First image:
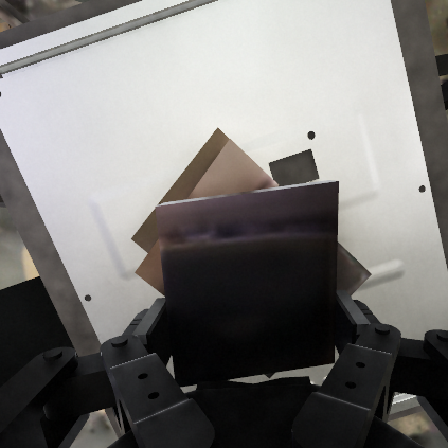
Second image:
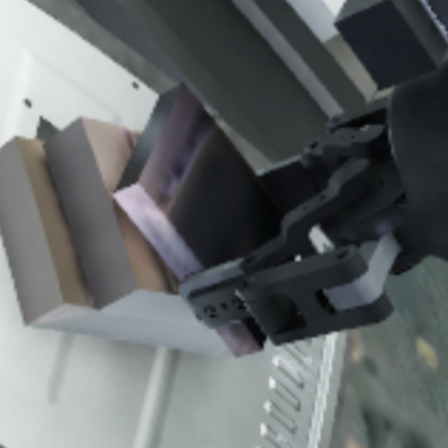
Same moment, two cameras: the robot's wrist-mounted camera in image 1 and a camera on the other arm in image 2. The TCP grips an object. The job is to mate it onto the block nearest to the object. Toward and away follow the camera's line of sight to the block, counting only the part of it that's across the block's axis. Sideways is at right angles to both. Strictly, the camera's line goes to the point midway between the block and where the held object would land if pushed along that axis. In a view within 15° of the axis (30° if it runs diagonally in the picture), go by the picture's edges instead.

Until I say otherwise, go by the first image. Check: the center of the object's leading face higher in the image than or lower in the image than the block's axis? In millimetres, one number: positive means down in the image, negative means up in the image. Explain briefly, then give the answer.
Leading end at x=250, y=281, block at x=250, y=269
Gap along the axis ≈ 4.1 mm
Pushed straight on, it lands at x=250, y=279
Its miss has a component of 9.9 px down in the image
Scale that way ≈ 2.05 px/mm
Offset = 9.9 / 2.05 = 4.8 mm
=> 4.8
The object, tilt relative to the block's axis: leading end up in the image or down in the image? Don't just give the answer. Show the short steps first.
Leading end at x=250, y=281
10 mm back along its center line: x=250, y=288
If it were straight, that would be at x=250, y=286
The difference has a component of 1.9 px down in the image
At about 2.22 px/mm, that's 1.9 / 2.22 = 0.9 mm
Its tail end leans asin(0.9 / 10) = 5° that way, so its leading end points up in the image
=> Up
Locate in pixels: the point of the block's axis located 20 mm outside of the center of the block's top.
x=250, y=278
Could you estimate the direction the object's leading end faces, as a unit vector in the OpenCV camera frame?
[-0.04, -0.29, 0.96]
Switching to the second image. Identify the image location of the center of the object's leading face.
x=200, y=223
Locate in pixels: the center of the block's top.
x=186, y=216
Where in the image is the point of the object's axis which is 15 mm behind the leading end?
x=224, y=213
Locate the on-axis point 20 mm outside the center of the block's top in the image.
x=216, y=199
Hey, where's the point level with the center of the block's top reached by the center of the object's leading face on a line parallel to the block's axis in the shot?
x=194, y=226
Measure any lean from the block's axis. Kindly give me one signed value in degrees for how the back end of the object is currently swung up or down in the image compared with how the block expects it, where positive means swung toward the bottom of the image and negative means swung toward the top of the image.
+5°
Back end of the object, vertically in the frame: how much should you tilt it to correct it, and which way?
5°, up
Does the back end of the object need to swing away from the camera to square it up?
No
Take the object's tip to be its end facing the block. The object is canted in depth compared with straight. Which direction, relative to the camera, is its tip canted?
Toward the camera
